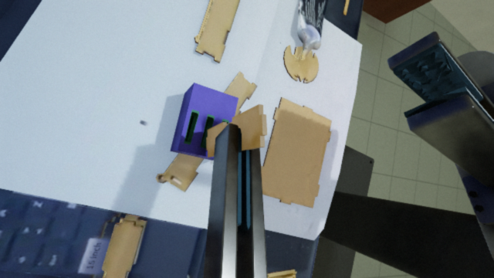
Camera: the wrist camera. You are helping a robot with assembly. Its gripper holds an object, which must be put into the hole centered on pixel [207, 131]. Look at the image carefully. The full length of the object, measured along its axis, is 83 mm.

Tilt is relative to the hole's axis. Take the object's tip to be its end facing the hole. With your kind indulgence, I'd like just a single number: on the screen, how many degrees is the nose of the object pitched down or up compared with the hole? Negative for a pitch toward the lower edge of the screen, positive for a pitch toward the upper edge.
-3.5°

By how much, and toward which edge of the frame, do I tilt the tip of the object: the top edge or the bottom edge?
3.5° toward the top edge

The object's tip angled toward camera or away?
toward

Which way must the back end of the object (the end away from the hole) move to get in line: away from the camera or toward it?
Toward it

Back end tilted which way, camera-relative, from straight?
Away from the camera.

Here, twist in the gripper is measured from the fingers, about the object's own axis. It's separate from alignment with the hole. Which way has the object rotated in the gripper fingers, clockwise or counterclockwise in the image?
Counterclockwise

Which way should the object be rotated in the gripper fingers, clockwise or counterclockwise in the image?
Clockwise

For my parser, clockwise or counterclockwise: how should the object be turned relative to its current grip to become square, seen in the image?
clockwise

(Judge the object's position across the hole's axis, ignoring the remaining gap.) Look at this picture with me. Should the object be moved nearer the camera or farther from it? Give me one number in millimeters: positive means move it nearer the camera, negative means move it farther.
-2.8 mm

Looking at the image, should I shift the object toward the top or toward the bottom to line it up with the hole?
Shift it toward the top of the image.

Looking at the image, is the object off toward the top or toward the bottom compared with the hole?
It's off toward the bottom of the image.
